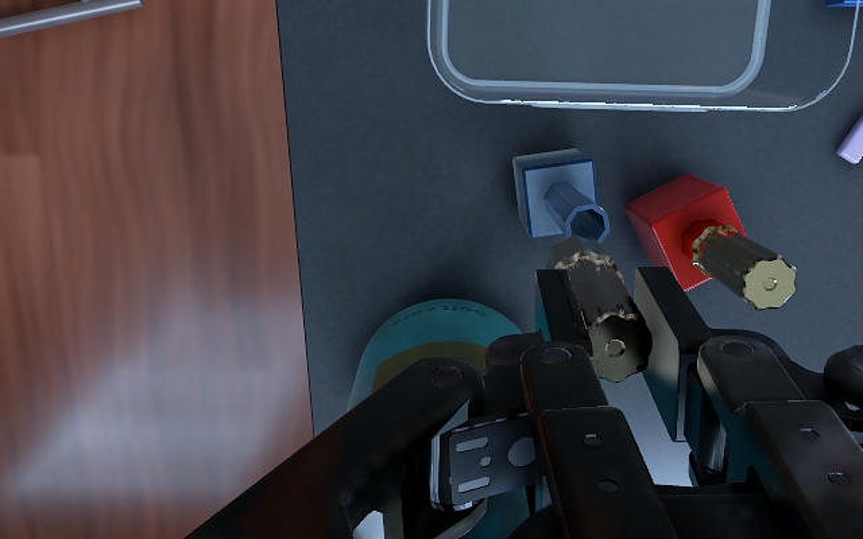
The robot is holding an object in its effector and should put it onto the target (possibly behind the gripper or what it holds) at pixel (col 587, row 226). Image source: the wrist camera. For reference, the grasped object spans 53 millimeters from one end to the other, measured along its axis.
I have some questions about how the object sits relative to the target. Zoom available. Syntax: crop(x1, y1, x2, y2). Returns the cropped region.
crop(450, 130, 650, 330)
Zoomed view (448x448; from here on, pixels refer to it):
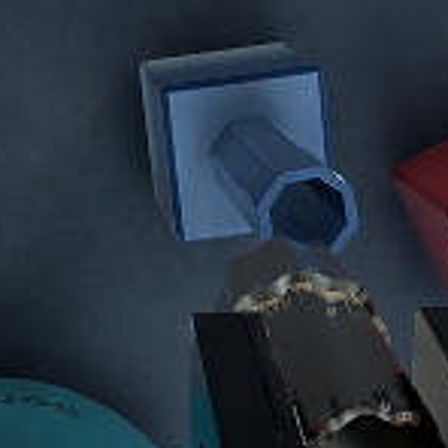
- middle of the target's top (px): (307, 216)
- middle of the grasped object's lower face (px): (283, 303)
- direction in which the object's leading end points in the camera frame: [0.03, -0.32, 0.95]
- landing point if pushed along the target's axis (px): (256, 264)
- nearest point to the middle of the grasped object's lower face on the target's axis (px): (340, 250)

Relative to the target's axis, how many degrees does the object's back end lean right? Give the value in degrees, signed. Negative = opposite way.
-1

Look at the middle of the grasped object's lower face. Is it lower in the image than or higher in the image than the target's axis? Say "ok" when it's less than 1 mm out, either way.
lower

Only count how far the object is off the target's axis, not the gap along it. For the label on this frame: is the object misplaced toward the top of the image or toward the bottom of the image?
Bottom

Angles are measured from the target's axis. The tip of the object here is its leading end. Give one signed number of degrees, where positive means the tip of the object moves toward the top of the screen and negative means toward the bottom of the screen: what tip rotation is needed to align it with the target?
-5

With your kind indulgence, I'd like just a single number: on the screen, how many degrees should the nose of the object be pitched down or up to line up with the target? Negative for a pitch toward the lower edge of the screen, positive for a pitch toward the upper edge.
-5°
